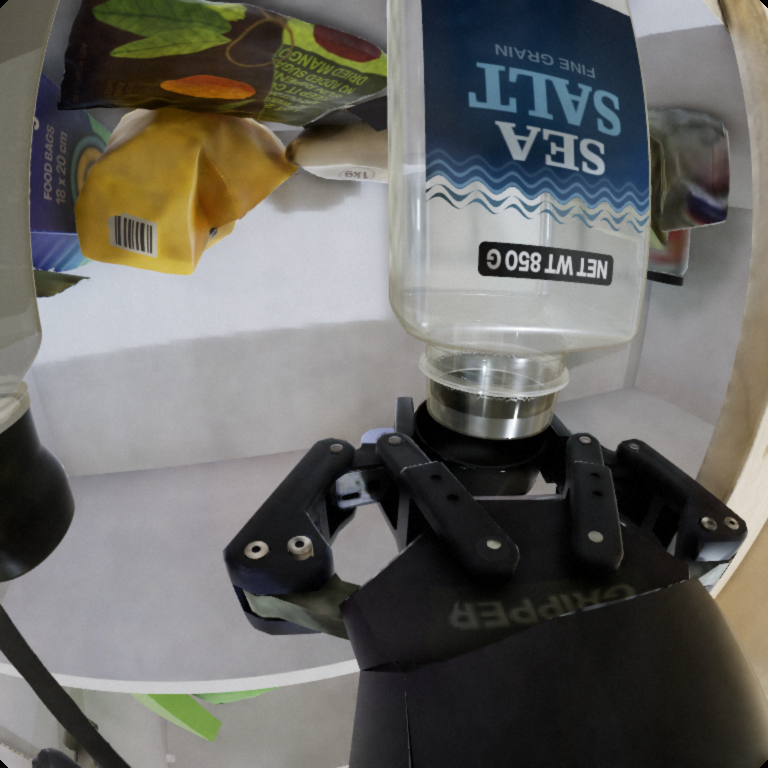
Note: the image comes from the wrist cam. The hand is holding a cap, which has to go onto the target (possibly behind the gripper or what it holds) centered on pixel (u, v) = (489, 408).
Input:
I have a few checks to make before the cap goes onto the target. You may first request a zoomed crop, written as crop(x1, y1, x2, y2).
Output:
crop(400, 340, 660, 600)
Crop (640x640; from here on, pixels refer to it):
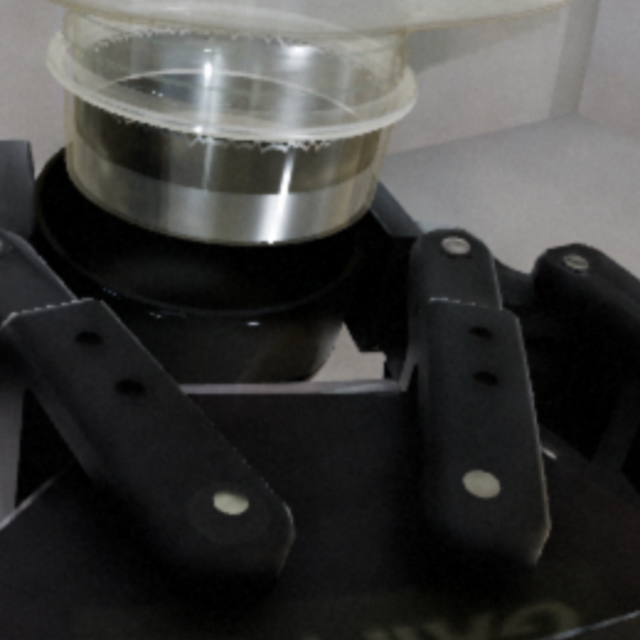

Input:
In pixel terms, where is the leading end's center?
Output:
[200, 203]

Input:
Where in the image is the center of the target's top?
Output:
[221, 167]

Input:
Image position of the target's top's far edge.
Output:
[226, 110]

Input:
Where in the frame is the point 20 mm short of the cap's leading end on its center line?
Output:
[183, 299]

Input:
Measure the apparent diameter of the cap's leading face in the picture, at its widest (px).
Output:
341 px

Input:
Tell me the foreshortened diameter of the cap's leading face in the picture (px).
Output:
194 px

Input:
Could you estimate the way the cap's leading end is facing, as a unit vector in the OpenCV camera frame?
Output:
[0.00, -0.88, -0.48]

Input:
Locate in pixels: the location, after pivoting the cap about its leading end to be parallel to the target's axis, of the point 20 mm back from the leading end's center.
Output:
[187, 308]

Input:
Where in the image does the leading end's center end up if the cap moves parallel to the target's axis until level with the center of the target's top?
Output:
[205, 165]

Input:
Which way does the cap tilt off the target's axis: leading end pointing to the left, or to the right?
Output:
Right

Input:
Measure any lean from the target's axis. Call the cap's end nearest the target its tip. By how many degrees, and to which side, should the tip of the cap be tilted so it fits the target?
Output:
2° to the left

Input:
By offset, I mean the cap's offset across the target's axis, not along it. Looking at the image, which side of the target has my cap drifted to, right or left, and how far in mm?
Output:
Left, 2.5 mm

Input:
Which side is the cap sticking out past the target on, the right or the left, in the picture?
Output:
left

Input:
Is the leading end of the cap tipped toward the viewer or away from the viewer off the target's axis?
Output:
Toward

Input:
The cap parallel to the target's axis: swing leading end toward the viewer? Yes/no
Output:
No
